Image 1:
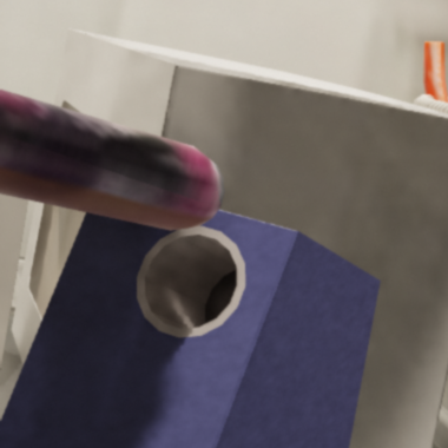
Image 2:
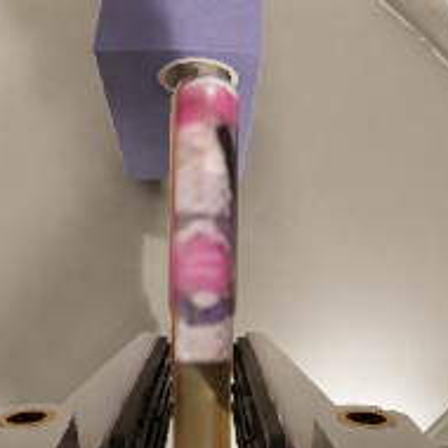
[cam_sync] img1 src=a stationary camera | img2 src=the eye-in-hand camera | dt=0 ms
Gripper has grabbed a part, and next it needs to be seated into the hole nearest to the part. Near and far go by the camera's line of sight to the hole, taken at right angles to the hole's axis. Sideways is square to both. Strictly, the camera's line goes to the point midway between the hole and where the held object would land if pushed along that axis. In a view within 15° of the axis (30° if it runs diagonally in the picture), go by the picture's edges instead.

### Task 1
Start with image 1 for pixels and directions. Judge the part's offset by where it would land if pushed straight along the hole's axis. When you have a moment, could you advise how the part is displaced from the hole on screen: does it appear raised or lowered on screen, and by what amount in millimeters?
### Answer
Raised, 13.0 mm
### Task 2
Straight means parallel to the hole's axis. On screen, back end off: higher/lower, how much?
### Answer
Lower, 10°
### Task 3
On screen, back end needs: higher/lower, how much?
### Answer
Higher, 10°
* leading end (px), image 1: (192, 190)
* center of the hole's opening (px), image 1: (190, 281)
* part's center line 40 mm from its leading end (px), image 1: (21, 146)
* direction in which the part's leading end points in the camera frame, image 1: [0.45, 0.16, 0.88]
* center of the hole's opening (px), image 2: (197, 78)
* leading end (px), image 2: (205, 83)
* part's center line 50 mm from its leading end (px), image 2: (202, 273)
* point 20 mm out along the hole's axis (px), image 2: (193, 135)
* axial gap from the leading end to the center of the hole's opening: 0.0114 m
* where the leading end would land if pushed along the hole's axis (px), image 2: (208, 50)
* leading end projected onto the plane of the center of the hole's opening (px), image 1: (230, 213)
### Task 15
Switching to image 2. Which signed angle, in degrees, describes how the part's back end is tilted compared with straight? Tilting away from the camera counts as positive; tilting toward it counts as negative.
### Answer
+10°
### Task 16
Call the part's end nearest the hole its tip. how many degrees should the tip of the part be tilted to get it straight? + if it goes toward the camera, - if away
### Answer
-10°
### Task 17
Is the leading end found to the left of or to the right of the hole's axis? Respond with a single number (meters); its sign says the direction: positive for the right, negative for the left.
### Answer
0.0022
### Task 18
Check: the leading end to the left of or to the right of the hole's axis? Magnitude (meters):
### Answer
right, 0.0022 m
